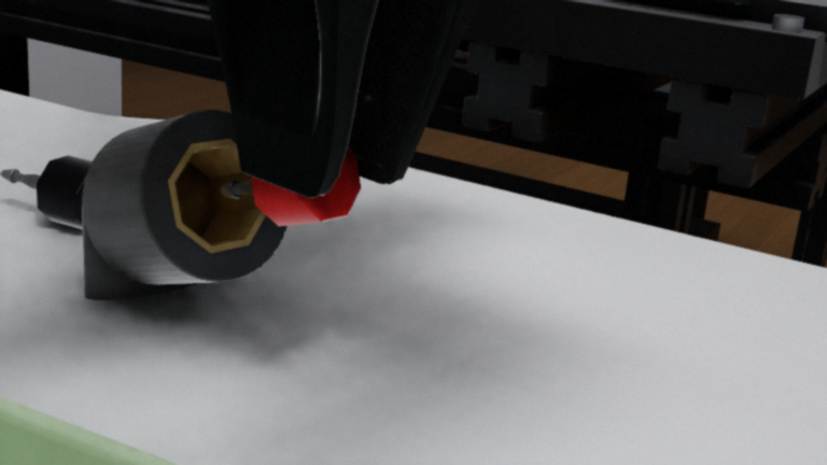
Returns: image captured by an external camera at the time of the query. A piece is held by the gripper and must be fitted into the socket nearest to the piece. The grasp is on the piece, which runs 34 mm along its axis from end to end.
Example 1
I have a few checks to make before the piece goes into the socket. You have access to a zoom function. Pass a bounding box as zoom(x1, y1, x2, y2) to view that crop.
zoom(120, 90, 340, 310)
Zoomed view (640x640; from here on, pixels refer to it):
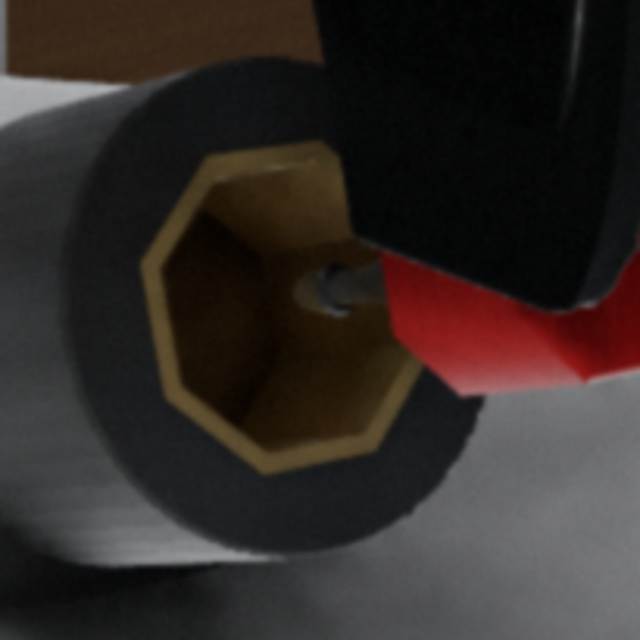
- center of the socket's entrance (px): [292, 306]
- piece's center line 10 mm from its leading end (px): [386, 282]
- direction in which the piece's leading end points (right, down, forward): [-0.72, 0.06, 0.69]
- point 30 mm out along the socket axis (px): [521, 270]
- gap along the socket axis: 2 mm
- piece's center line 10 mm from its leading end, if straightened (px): [374, 282]
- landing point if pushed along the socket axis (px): [285, 296]
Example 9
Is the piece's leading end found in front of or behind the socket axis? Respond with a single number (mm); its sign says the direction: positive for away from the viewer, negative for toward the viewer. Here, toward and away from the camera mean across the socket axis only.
0
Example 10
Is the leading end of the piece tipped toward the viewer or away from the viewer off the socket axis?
toward
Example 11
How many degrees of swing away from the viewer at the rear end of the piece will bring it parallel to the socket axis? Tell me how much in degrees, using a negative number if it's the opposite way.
-6
